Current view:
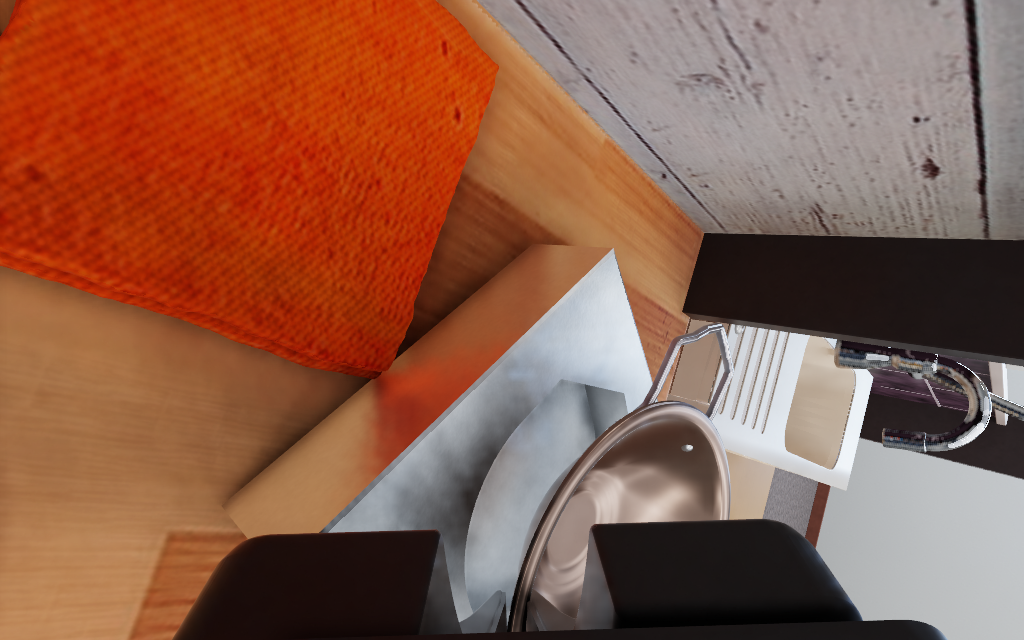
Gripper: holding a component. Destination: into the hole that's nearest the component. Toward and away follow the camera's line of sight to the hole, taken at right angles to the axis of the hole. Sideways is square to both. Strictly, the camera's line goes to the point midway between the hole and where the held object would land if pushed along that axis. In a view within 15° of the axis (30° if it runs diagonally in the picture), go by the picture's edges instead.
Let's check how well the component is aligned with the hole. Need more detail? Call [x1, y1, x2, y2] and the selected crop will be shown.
[390, 240, 790, 640]
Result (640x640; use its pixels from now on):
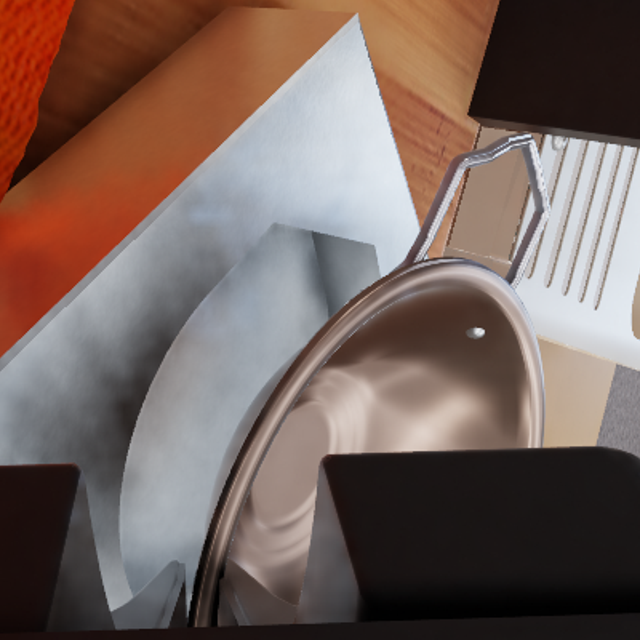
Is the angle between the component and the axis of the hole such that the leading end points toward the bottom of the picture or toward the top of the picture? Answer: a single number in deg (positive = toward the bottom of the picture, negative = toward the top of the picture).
-1
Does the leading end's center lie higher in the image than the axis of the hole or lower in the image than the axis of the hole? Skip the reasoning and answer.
Lower
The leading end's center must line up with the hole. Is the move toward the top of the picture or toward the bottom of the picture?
Up
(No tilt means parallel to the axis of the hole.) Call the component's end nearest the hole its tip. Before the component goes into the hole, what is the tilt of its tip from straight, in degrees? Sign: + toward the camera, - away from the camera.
-4°
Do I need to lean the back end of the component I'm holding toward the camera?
No.
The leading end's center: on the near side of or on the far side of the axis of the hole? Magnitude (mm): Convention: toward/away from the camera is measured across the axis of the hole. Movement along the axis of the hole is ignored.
Far side, 3.6 mm
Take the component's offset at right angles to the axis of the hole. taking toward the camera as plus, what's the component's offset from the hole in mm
-3.6 mm
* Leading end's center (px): [288, 463]
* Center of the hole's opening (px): [276, 433]
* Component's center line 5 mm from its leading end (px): [306, 473]
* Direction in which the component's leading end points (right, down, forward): [-0.64, -0.12, 0.75]
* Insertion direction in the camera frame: [-0.69, -0.14, 0.71]
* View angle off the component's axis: 54°
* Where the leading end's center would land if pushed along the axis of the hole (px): [276, 456]
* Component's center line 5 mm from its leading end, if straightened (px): [307, 473]
